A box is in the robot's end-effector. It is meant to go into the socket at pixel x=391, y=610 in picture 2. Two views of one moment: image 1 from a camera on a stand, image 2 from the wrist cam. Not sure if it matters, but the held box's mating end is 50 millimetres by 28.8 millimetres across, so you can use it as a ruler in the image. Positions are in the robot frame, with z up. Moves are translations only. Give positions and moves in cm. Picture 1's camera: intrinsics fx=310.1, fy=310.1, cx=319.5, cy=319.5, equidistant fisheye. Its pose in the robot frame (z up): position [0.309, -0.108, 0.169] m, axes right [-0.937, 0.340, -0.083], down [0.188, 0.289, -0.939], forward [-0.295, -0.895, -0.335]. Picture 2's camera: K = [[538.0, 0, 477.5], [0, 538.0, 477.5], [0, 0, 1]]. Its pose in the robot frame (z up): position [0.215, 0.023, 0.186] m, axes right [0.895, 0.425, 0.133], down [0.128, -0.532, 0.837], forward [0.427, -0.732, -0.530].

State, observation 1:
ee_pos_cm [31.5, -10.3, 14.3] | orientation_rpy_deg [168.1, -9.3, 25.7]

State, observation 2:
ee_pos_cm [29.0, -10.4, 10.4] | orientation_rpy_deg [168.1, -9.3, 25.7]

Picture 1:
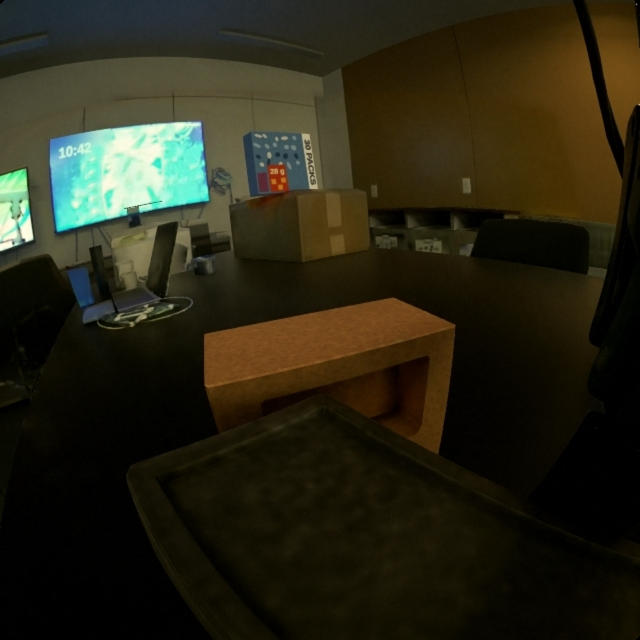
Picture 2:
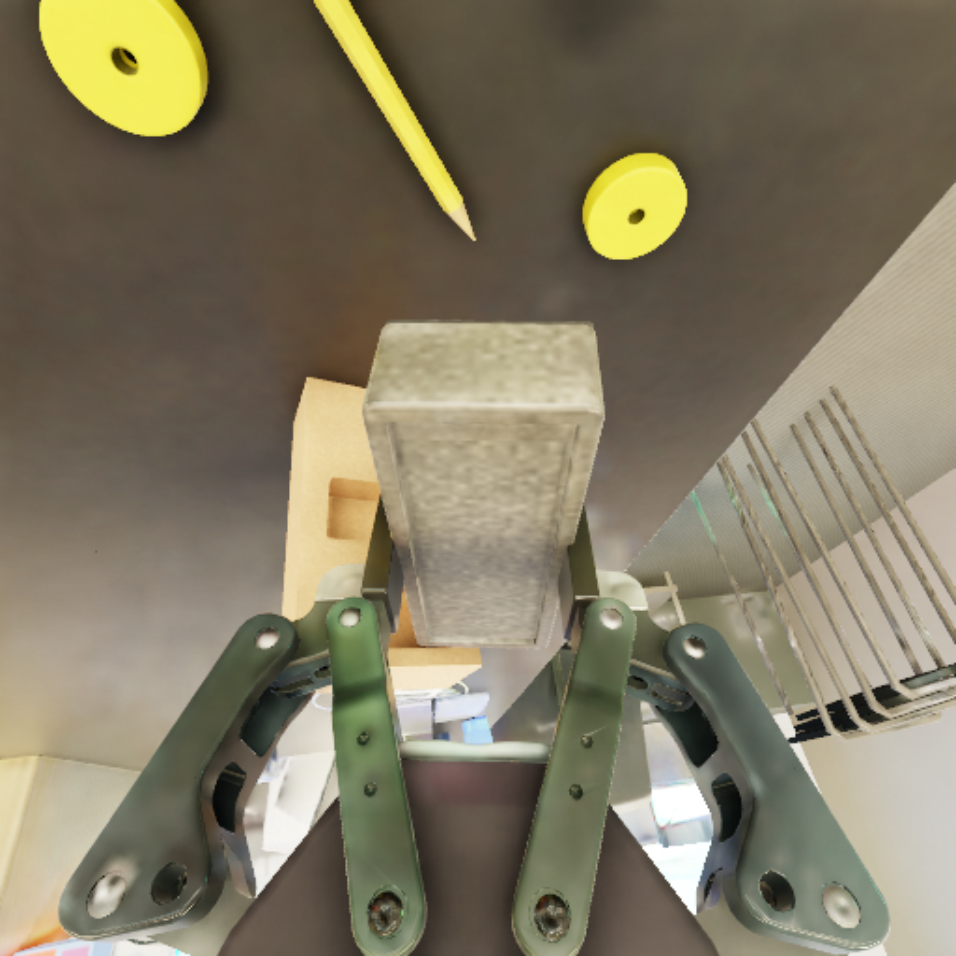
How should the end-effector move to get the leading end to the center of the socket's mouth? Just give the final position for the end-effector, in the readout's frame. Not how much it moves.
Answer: [25.7, -11.7, 9.9]
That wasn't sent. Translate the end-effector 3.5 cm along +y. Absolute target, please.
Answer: [29.0, -6.9, 10.4]
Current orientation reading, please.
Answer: [168.1, -9.3, 25.7]
